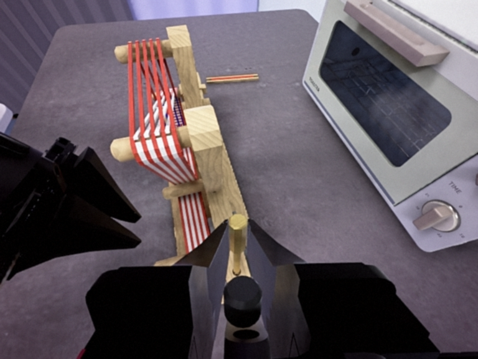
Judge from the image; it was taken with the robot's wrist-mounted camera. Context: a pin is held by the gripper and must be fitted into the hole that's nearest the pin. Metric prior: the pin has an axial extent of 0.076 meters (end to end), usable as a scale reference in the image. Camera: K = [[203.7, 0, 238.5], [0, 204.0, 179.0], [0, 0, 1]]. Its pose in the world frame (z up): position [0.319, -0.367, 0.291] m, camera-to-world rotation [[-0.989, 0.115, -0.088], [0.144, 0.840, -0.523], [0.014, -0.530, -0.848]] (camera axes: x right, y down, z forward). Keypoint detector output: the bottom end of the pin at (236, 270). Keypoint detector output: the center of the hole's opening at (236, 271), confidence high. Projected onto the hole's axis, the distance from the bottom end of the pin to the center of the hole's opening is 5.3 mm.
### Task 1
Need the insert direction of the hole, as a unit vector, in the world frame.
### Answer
[0.00, 0.00, -1.00]

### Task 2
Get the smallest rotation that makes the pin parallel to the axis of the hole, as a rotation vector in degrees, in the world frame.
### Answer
[-14, 2, 0]

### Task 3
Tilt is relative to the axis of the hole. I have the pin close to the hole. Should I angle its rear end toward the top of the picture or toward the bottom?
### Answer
Bottom

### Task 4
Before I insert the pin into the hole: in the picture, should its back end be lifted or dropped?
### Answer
Dropped

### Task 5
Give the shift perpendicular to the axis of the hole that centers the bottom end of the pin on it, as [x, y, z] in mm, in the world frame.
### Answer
[-0.2, 0.1, 0.0]

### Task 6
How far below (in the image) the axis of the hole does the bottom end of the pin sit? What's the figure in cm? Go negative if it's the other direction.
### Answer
-0.01

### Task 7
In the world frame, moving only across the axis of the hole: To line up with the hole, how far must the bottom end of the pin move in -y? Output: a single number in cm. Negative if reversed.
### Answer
-0.01

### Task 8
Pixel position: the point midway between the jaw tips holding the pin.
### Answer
(237, 226)

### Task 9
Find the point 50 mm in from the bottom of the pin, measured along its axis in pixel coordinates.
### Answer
(237, 241)

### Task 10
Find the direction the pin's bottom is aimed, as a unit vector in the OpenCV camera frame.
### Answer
[-0.02, 0.72, 0.70]

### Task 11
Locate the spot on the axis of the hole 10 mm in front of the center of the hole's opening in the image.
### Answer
(236, 269)

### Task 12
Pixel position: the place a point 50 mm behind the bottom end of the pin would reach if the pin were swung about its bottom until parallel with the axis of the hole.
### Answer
(236, 258)

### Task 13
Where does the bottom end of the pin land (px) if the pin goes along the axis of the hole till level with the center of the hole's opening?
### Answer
(236, 271)
